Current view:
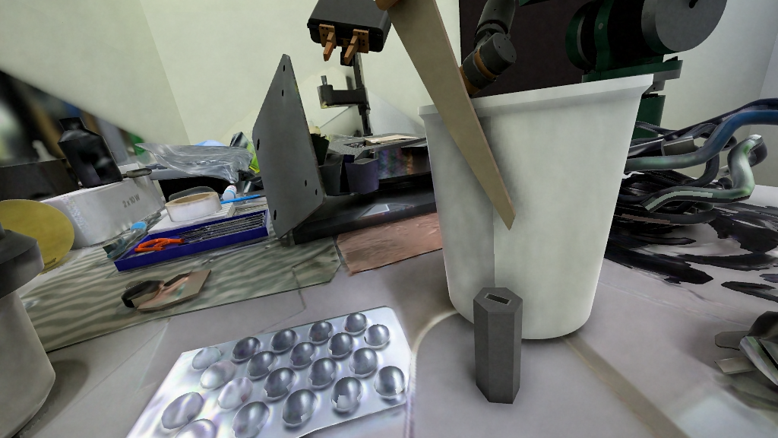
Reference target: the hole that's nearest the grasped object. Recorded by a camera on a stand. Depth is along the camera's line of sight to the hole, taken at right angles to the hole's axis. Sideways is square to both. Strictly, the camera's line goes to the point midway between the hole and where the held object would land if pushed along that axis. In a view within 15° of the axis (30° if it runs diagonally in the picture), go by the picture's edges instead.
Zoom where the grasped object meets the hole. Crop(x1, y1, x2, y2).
crop(410, 140, 630, 360)
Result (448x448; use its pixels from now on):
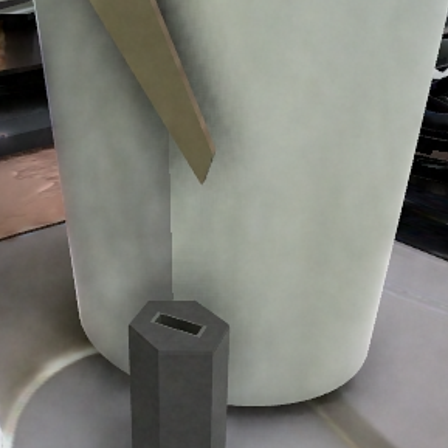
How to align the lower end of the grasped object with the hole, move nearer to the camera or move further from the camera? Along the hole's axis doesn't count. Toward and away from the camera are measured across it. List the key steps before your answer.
Leading end at (206, 182), hole at (178, 324)
Gap along the axis ≈ 21.5 mm
Pushed straight in, it lands at (204, 302)
Its miss has a component of 24.1 px further from the camera
Scale that way ≈ 3.63 px/mm
Offset = 24.1 / 3.63 = 6.6 mm
=> nearer
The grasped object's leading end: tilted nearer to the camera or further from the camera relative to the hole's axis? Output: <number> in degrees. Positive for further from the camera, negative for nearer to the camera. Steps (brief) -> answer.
If it were straight, the grasped object would be seen about 67° from end-on
It's seen about 74° from end-on
Its top leans 74 - 67 = 7° further from the camera, so its leading end points nearer to the camera
=> -7
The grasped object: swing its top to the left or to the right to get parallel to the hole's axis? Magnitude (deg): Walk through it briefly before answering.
Leading end at (206, 182)
20 mm back along its center line: (154, 61)
If it were straight, that would be at (208, 51)
The difference has a component of 55.2 px to the left
At about 7.39 px/mm, that's 55.2 / 7.39 = 7.5 mm
Its top leans asin(7.5 / 20) = 22° that way, so its leading end points to the right
=> right, 22 degrees
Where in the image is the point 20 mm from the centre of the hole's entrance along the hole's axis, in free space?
(178, 209)
